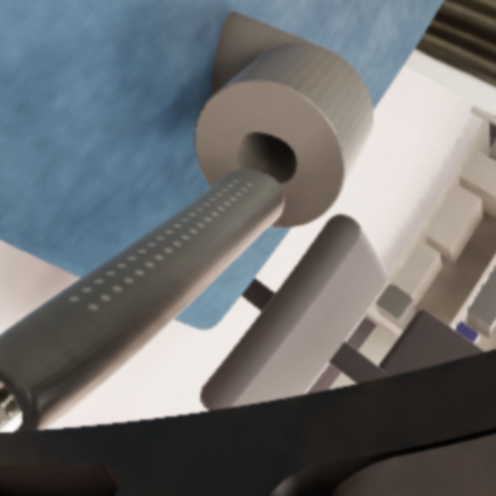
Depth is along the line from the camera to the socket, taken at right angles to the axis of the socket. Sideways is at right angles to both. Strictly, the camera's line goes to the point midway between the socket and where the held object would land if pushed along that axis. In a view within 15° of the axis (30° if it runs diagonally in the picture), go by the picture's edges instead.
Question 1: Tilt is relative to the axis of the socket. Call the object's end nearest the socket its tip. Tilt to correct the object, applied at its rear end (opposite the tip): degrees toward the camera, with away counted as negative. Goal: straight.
-12°
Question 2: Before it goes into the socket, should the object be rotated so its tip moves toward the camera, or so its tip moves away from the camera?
It should be rotated so its tip moves toward the camera.
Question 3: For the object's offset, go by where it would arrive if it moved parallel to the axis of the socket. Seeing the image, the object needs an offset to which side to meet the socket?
The left
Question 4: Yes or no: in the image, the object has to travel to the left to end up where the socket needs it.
Yes
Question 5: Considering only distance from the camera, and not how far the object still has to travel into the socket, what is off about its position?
It is too close to the camera
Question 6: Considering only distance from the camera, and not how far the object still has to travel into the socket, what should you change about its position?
Move it farther from the camera
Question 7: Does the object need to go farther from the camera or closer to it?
Farther from the camera, by 5.3 mm.
